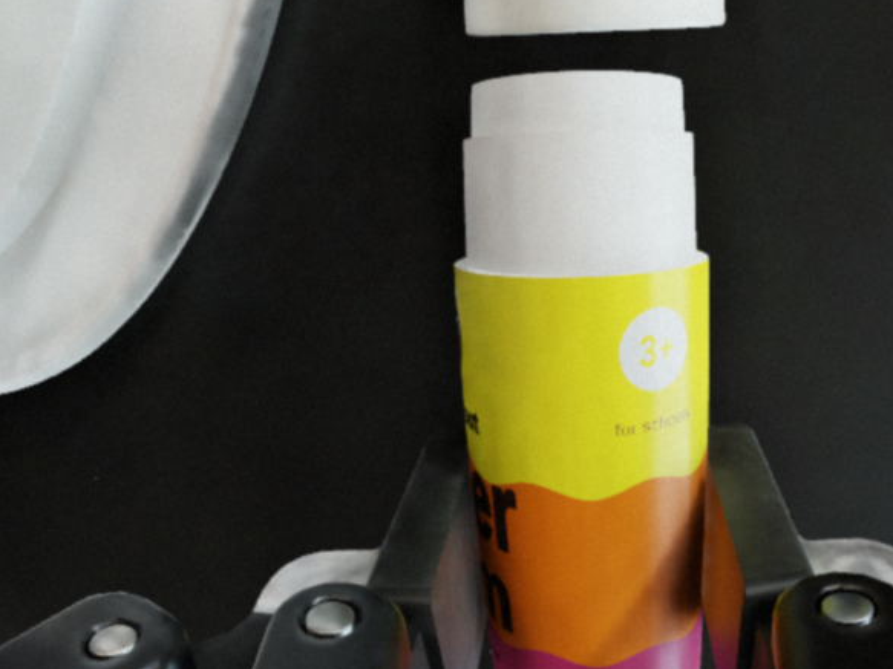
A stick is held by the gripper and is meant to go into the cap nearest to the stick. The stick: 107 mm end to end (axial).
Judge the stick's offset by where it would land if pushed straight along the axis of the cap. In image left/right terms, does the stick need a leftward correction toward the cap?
No
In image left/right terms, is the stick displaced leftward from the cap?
Yes
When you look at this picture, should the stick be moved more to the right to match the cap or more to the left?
right
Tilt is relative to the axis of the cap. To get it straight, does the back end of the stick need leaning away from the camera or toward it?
Away from the camera
